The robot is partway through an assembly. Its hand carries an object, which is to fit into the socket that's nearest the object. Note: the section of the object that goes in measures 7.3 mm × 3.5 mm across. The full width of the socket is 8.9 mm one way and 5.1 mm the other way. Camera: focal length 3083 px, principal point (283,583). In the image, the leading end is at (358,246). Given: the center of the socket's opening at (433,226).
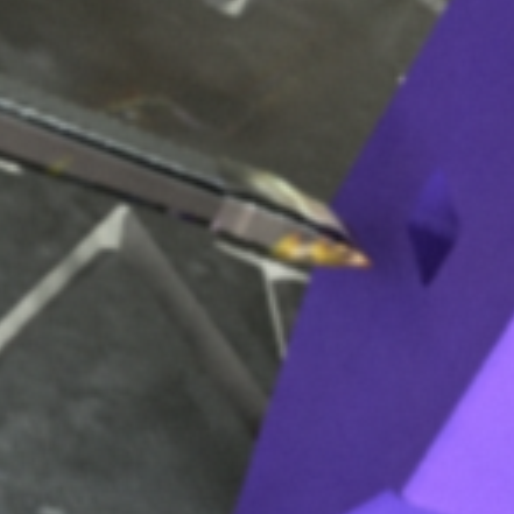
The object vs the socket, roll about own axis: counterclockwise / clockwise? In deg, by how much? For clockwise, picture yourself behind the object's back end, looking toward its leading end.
Counterclockwise, 10.1 degrees
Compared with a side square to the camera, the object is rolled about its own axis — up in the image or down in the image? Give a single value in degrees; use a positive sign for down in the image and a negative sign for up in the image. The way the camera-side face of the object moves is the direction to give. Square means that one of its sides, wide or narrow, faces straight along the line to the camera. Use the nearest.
17.0
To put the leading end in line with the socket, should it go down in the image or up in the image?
Up
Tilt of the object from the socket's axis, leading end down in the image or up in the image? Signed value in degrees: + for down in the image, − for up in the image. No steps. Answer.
-0.6
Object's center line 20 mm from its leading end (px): (86,147)
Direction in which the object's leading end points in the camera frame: [0.88, 0.27, 0.38]
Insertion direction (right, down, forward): [0.88, 0.29, 0.37]
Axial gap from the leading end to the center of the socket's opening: 5 mm
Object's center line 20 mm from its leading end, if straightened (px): (86,143)
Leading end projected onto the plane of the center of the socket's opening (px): (419,269)
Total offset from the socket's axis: 3 mm
